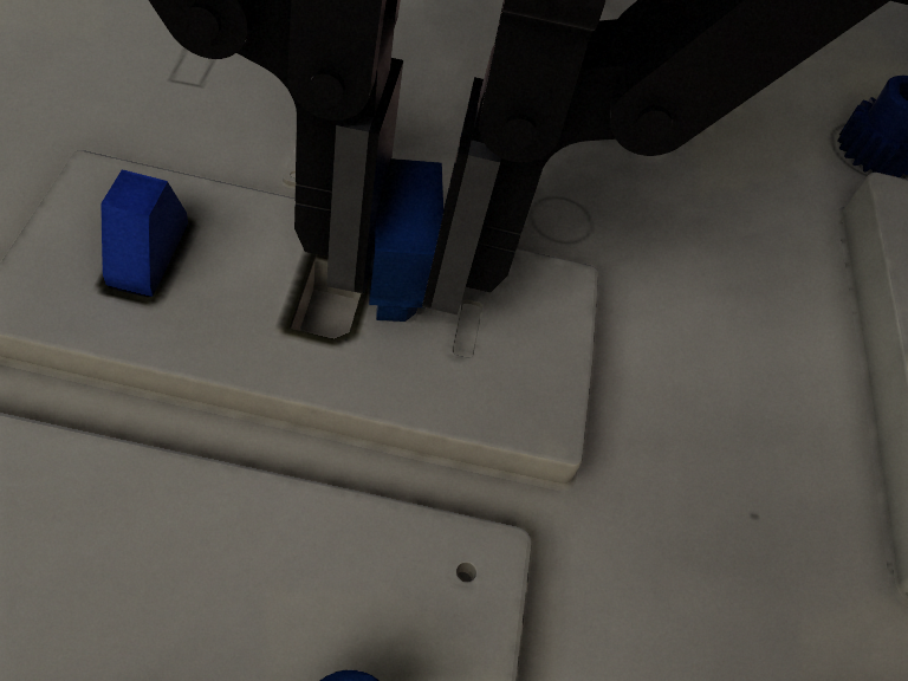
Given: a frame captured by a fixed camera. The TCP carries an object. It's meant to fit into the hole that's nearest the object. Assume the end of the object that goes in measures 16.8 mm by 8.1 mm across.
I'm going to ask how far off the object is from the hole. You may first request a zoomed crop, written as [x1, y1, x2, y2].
[210, 100, 530, 420]
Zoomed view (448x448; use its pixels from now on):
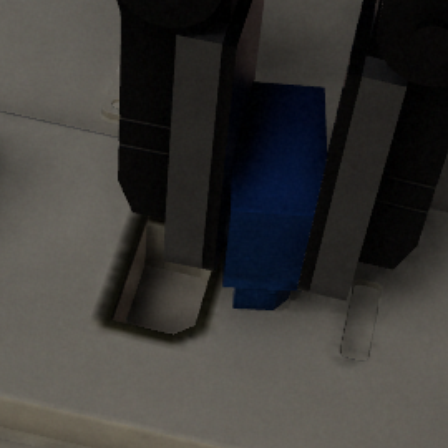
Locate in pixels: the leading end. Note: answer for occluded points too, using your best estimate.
[261, 260]
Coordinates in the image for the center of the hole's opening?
[168, 273]
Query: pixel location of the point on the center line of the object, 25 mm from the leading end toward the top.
[278, 152]
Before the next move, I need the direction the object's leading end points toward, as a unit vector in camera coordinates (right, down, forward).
[-0.15, 0.50, 0.86]
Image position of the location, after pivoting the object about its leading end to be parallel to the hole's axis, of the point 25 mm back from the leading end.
[279, 137]
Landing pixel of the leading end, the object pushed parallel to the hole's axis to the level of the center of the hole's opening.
[260, 267]
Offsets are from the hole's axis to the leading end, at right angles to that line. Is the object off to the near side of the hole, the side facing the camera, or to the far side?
far
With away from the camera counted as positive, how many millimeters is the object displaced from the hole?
3.1 mm
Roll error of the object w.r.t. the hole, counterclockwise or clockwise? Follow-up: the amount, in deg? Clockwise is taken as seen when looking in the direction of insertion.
Counterclockwise, 12 degrees
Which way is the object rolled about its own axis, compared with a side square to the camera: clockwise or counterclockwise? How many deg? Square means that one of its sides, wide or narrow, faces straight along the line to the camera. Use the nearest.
Counterclockwise, 7 degrees
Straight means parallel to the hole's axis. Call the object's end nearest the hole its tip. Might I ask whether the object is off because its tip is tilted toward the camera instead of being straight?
No
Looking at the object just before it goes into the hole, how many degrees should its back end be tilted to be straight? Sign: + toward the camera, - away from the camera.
-6°
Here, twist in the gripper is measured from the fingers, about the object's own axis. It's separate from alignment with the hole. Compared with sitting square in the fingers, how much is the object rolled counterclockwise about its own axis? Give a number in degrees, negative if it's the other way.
11
